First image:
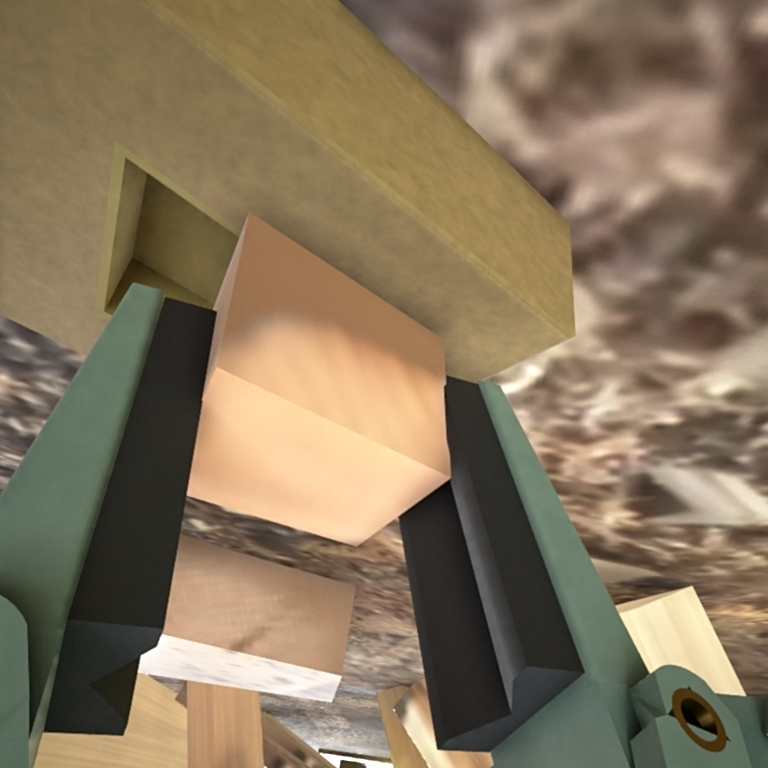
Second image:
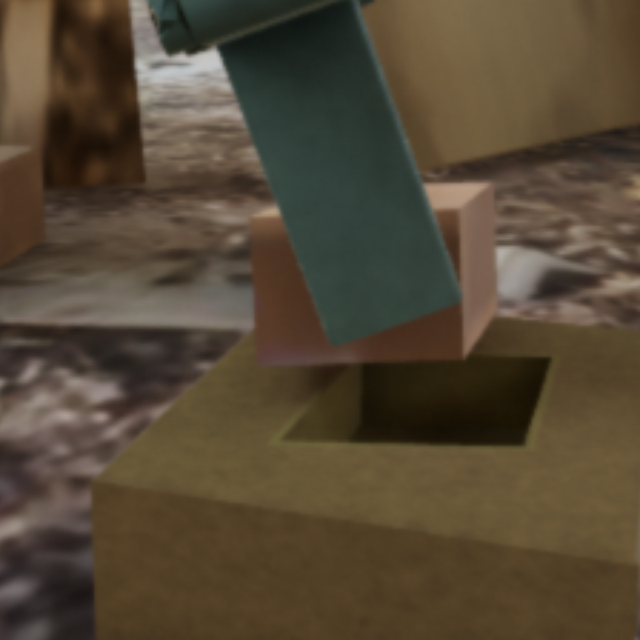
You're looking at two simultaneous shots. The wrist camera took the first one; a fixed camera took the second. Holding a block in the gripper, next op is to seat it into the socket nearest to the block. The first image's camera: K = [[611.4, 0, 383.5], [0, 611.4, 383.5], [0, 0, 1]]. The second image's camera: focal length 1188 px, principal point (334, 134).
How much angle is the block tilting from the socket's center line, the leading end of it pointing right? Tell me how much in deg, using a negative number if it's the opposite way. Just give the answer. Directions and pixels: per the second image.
3
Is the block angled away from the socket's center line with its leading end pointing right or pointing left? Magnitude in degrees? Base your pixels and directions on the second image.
Right, 3 deg
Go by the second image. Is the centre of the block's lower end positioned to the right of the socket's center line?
No
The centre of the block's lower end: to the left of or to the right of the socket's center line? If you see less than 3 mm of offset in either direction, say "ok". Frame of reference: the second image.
Left
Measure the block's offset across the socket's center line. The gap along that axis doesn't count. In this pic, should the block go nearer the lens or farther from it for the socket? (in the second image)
Nearer
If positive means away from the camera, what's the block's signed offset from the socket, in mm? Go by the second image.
+17 mm
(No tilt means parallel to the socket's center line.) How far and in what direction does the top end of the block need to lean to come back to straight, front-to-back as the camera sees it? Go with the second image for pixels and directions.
6° toward the camera
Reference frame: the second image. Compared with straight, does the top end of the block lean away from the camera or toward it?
away
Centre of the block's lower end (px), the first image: (317, 342)
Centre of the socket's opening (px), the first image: (221, 308)
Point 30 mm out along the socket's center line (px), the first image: (166, 457)
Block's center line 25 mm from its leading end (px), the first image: (304, 473)
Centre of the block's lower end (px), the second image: (386, 335)
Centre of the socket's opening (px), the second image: (427, 395)
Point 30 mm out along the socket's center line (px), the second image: (431, 227)
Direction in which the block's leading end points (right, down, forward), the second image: [0.04, 1.00, 0.08]
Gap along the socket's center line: 5 mm
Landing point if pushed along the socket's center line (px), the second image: (386, 359)
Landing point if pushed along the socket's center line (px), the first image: (322, 322)
